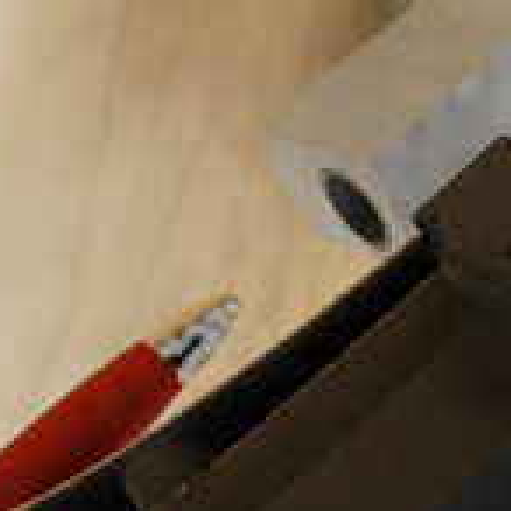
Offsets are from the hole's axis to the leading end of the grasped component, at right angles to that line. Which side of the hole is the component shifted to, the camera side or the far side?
The far side, 3.5 mm.
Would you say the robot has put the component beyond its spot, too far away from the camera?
Yes
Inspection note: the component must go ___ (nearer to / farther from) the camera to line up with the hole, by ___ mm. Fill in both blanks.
Nearer to, 3.5 mm
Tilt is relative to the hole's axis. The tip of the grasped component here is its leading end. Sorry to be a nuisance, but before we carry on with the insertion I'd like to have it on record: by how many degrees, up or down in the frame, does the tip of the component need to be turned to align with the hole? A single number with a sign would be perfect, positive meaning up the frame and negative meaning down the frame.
-3°
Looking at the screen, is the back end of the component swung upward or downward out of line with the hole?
downward
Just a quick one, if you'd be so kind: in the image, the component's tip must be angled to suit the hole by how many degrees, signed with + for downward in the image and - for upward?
+3°
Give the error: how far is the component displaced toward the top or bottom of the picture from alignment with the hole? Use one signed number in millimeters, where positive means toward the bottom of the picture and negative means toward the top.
-1.6 mm
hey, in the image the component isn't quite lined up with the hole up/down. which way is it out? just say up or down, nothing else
up
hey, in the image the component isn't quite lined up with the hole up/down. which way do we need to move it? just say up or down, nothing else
down
